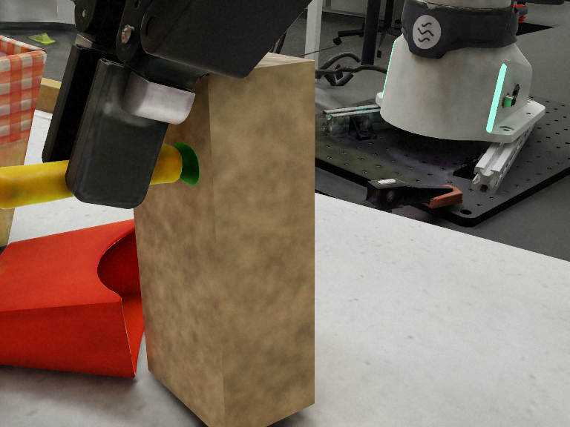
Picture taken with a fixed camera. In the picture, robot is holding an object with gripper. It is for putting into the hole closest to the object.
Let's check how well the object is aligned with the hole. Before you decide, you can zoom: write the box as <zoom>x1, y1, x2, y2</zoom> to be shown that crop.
<zoom>0, 30, 260, 290</zoom>
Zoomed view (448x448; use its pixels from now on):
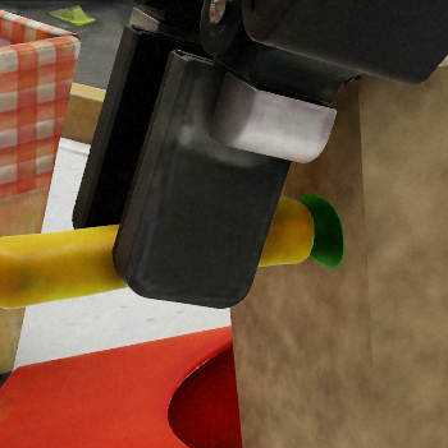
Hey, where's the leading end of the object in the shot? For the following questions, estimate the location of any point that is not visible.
[302, 226]
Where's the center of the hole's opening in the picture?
[320, 230]
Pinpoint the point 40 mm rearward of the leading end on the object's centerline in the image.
[75, 259]
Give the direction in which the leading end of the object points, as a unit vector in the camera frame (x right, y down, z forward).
[0.80, -0.17, 0.58]
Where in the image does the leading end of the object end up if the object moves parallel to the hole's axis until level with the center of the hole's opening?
[314, 224]
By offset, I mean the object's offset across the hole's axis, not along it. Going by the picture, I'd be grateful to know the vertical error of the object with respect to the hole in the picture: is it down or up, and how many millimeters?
Up, 1 mm
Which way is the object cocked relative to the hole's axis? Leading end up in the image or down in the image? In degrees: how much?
Down, 3°
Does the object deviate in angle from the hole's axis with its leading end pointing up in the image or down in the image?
Down
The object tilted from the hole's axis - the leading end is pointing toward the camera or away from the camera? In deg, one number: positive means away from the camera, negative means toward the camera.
+1
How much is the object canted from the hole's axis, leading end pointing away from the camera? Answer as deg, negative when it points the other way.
+1
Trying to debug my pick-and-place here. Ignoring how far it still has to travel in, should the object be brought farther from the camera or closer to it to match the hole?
Closer
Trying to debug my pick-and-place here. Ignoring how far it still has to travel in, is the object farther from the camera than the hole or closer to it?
Farther
